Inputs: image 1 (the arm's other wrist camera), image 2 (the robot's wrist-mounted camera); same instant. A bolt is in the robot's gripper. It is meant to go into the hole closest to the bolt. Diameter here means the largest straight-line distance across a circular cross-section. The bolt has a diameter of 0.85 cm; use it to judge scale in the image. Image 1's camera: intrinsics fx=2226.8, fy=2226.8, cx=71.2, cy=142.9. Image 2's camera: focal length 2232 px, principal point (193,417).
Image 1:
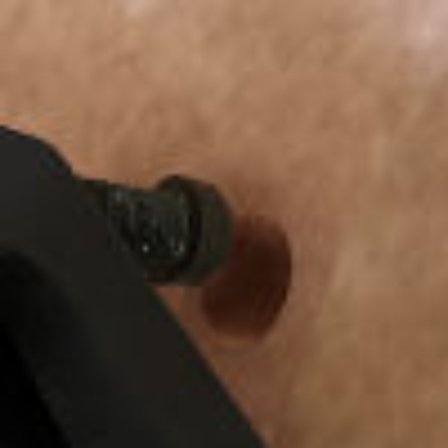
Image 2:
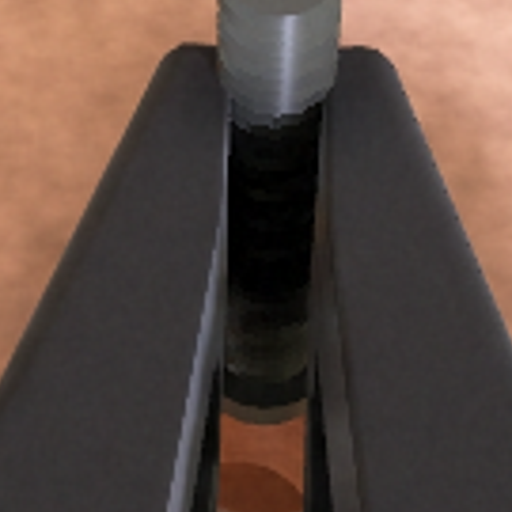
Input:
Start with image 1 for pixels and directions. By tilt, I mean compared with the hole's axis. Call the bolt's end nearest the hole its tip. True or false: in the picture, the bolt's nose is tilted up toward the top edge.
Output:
True

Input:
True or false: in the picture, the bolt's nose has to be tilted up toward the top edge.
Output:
False

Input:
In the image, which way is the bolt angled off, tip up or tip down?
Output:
Tip up

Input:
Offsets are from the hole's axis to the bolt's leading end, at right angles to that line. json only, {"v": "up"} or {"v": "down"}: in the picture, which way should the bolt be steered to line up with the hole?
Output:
{"v": "down"}

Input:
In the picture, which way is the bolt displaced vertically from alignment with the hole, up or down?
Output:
Up

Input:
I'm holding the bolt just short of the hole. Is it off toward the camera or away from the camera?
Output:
It's off away from the camera.

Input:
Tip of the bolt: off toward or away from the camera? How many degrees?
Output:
Toward, 3°

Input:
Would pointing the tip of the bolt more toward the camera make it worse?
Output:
Yes
